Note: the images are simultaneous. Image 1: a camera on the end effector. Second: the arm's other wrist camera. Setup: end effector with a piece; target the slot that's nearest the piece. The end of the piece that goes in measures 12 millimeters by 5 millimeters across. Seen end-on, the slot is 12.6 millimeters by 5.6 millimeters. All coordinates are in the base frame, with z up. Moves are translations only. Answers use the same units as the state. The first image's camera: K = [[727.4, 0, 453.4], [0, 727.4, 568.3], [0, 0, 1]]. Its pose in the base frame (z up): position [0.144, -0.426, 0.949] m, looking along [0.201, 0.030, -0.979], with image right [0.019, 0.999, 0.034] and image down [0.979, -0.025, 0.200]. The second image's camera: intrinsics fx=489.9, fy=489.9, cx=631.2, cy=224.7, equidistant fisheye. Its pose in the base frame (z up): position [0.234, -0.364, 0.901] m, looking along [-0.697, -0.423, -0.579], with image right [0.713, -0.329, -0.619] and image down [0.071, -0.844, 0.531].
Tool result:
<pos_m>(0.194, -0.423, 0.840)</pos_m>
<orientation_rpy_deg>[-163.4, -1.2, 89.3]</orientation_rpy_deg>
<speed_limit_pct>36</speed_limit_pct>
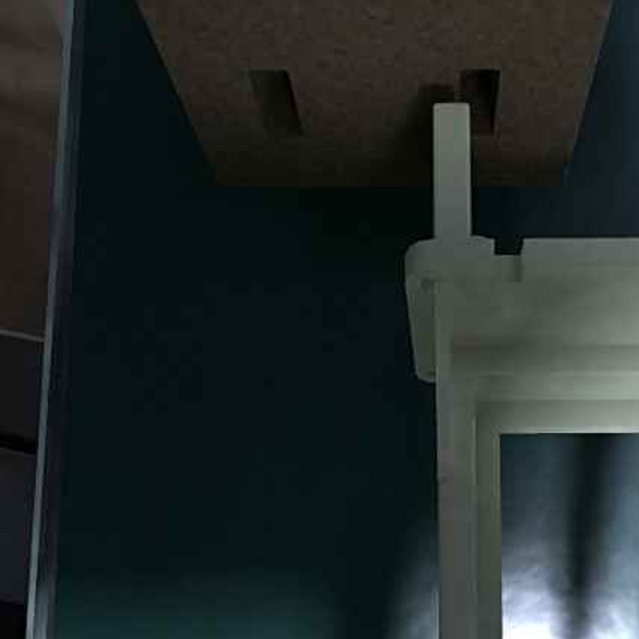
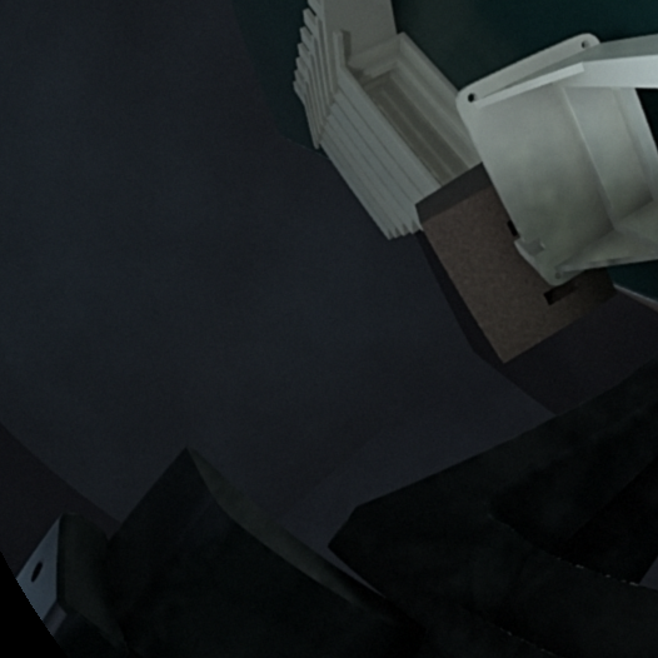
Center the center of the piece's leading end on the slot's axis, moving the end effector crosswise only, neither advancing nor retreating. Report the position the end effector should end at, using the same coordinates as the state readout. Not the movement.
(0.194, -0.419, 0.839)

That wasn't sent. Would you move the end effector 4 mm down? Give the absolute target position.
(0.194, -0.423, 0.836)
